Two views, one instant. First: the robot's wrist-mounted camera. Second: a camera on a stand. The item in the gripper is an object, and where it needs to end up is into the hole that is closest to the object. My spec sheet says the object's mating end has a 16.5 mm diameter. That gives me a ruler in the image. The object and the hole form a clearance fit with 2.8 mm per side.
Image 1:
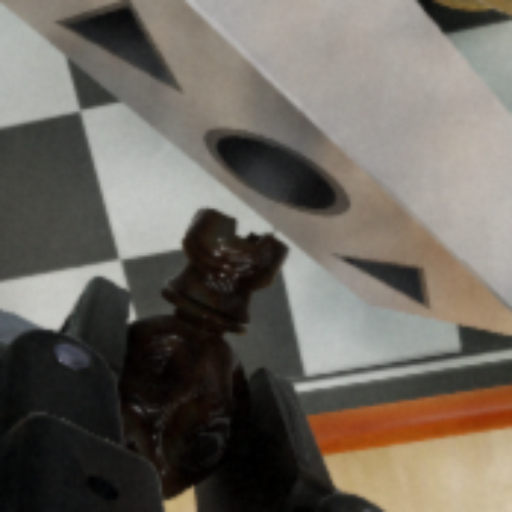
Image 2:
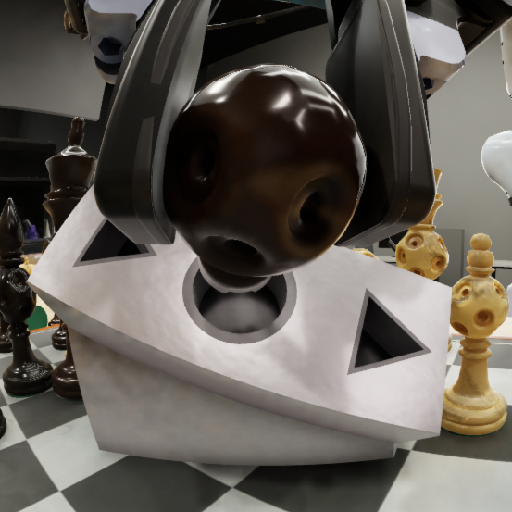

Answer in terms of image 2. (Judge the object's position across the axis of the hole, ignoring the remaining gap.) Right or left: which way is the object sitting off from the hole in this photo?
left

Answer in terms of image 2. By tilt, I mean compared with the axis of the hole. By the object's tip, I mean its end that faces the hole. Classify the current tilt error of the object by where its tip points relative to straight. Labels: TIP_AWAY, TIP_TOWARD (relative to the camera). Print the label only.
TIP_AWAY

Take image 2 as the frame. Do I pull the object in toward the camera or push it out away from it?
Pull it in toward the camera, 1.5 mm.

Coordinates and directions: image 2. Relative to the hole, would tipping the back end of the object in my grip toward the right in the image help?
No
